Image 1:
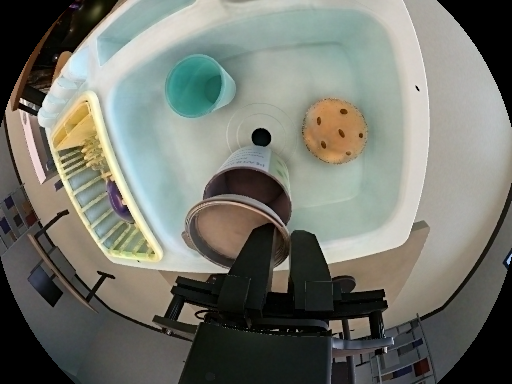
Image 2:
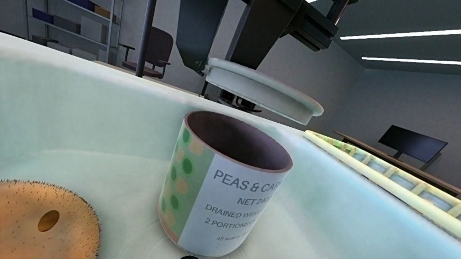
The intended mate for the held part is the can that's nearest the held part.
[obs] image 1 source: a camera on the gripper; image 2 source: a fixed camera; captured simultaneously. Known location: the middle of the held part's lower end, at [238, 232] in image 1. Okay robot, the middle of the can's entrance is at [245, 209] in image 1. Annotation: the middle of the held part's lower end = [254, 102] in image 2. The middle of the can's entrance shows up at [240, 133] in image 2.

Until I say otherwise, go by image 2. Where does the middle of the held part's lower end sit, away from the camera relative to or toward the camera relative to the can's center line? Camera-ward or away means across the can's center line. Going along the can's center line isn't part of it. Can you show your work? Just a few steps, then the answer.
Image 2: leading end at [254, 102], can at [240, 133]
Image 1: leading end at [238, 232], can at [245, 209]
Let g be the gap along the axis, d the offset away from image 2's camera, and s the offset to the right in image 2
s ≈ -0.1 mm
In image 2 it looks 19.5 mm out along the axis: 0.95 g + 0.32 d = 19.5
In image 1 it looks 15.3 mm out along the axis: 0.57 g + 0.82 d - 0.03 s = 15.3
Solving: g = 18.6 mm, d = 5.7 mm
=> Away

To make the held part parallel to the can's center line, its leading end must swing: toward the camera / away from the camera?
Away
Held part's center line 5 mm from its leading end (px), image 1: [236, 238]
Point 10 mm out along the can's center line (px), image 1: [243, 217]
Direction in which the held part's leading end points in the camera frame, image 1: [0.16, -0.55, 0.82]
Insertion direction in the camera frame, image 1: [0.12, -0.47, 0.88]
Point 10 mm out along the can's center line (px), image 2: [247, 118]
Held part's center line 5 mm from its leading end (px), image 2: [258, 94]
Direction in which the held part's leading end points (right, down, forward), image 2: [-0.40, 0.89, 0.22]
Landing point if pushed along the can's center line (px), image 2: [241, 131]
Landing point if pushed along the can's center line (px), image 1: [243, 215]
